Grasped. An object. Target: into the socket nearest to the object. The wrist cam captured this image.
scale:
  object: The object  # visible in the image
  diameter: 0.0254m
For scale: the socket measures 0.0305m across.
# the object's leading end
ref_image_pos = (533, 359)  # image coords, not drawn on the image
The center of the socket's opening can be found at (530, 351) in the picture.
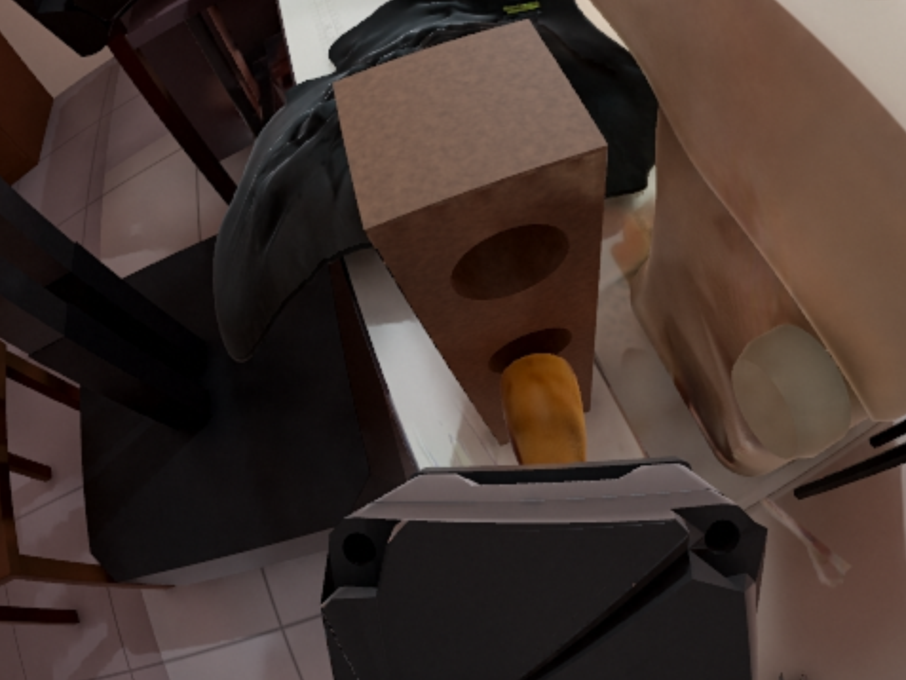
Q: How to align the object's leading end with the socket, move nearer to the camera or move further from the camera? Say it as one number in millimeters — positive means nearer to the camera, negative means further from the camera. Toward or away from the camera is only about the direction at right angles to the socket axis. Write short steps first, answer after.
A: Leading end at (533, 359), socket at (530, 351)
Gap along the axis ≈ 4.0 mm
Pushed straight in, it lands at (529, 349)
Its miss has a component of 2.6 px nearer to the camera
Scale that way ≈ 1.08 px/mm
Offset = 2.6 / 1.08 = 2.4 mm
So: -2.4
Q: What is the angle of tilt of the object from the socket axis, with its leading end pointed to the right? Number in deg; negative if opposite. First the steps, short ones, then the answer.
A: Leading end at (533, 359)
30 mm back along its center line: (550, 447)
If it were straight, that would be at (567, 442)
The difference has a component of 18.3 px to the left
At about 3.18 px/mm, that's 18.3 / 3.18 = 5.8 mm
Its tail end leans asin(5.8 / 30) = 11° that way, so its leading end points to the right
So: 11
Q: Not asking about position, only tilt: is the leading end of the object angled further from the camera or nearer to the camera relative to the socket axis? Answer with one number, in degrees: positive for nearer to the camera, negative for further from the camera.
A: -1
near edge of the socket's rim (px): (523, 335)
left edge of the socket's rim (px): (488, 368)
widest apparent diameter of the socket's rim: 90 px
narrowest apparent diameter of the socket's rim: 33 px
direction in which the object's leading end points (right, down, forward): [-0.20, -0.90, 0.38]
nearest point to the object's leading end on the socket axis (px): (534, 362)
